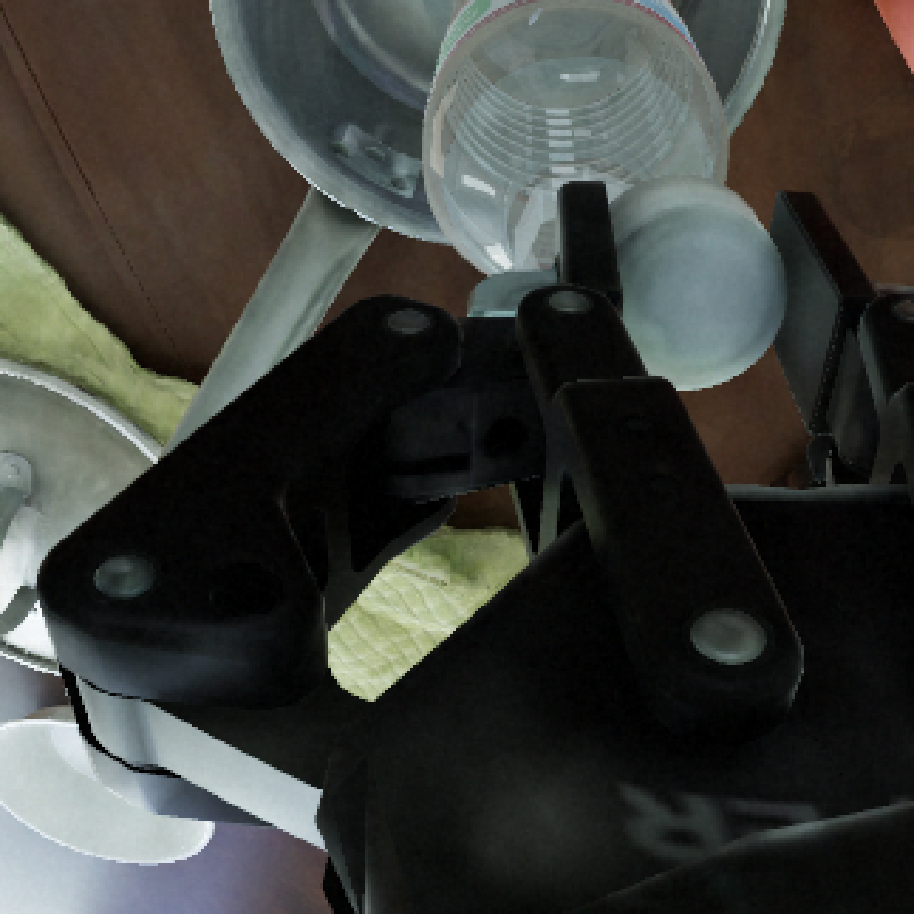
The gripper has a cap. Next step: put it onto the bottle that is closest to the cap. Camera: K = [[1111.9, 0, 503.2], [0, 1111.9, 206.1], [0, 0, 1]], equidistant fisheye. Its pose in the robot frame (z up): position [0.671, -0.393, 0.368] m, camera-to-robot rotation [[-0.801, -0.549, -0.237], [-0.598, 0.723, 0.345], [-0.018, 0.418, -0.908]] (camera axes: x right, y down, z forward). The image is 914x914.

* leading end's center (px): (675, 263)
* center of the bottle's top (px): (587, 264)
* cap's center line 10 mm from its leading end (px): (685, 286)
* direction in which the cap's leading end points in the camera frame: [-0.01, -0.29, 0.96]
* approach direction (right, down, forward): [0.02, -0.42, 0.91]
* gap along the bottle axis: 9.4 mm
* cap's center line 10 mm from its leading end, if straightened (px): (683, 294)
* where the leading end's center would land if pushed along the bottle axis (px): (668, 237)
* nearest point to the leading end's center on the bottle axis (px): (590, 291)
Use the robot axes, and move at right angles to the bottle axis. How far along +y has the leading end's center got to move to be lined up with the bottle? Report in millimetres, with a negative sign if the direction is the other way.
12.2
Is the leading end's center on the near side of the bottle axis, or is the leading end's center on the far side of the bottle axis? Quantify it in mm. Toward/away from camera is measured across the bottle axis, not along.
near side, 2.2 mm
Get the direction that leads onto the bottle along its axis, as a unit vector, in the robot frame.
[0.00, 0.00, -1.00]
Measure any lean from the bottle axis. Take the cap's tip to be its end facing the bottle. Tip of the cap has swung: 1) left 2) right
1
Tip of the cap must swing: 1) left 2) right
2
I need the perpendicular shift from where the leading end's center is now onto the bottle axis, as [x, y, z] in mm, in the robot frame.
[7.7, 12.2, 0.0]
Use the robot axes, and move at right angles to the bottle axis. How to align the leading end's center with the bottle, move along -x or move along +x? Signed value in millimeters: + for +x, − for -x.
7.7
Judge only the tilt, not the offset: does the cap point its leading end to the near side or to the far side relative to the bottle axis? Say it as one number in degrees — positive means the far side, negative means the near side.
7
